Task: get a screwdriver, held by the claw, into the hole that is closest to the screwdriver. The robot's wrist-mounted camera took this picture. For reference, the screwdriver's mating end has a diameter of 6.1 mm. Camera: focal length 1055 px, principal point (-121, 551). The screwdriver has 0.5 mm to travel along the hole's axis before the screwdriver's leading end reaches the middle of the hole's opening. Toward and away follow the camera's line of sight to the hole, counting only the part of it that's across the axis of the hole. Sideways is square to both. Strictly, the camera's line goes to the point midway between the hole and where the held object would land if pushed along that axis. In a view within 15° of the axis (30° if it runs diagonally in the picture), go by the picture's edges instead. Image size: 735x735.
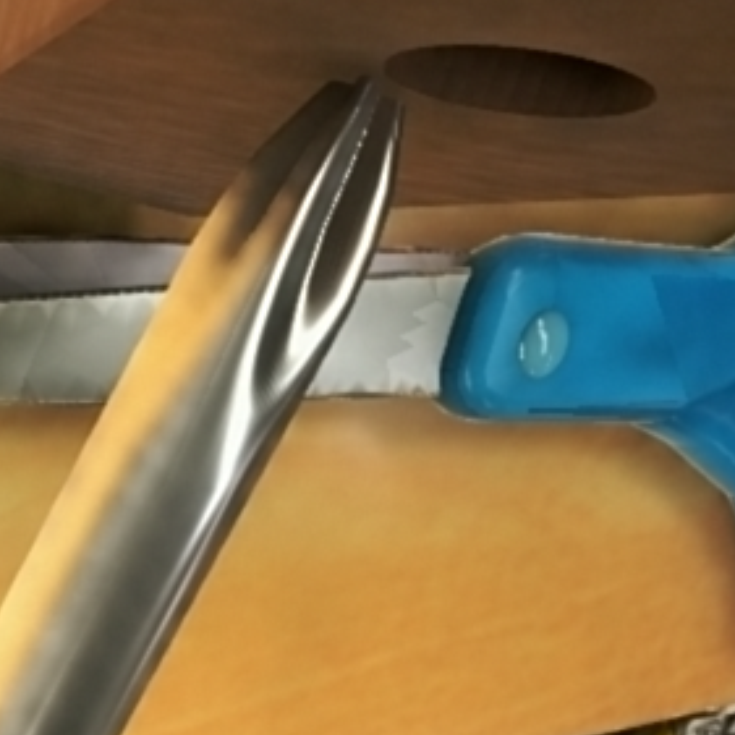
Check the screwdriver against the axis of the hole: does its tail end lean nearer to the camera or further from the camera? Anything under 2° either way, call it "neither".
Nearer
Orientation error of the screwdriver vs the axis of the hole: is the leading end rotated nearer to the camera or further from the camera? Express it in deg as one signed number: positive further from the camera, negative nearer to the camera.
13
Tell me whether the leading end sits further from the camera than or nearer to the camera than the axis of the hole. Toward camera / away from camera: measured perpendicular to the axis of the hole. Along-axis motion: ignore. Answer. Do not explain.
Further
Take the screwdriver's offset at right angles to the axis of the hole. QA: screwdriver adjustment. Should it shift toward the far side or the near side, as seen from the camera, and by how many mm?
Near side, 2.0 mm
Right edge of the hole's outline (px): (653, 103)
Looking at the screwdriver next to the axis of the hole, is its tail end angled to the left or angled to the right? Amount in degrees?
Left, 10°
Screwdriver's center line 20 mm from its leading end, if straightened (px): (195, 619)
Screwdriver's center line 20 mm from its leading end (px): (96, 595)
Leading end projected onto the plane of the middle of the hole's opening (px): (371, 78)
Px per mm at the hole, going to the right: 34.4
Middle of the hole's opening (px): (511, 83)
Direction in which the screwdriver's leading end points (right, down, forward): [0.45, -0.89, -0.10]
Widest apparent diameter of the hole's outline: 277 px
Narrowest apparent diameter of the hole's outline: 67 px
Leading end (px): (366, 94)
